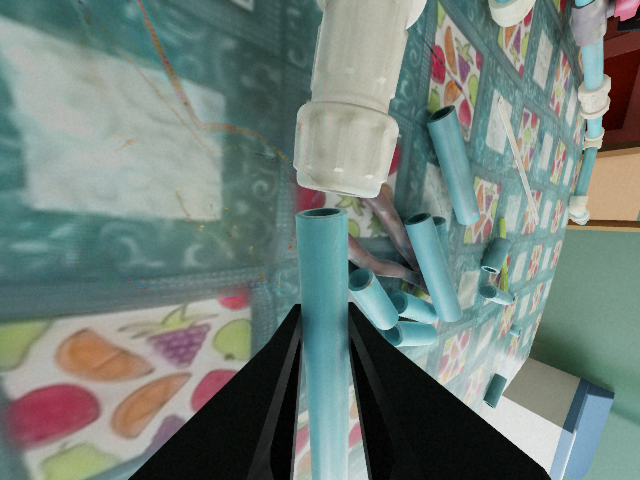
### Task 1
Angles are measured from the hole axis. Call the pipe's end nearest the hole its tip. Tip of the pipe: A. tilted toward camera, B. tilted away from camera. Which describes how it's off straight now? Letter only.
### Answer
A
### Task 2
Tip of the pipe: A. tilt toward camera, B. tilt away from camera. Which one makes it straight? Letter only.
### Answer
B
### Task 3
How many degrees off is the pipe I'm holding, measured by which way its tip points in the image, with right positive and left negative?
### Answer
-11°
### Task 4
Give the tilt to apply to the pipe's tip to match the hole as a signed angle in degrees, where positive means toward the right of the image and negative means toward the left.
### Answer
+11°
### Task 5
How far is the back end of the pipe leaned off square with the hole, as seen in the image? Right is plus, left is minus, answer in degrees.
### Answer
11°
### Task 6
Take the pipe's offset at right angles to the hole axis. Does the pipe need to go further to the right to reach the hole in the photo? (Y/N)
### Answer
Y
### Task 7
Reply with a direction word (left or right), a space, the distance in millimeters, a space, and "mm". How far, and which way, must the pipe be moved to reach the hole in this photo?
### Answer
right 4.9 mm
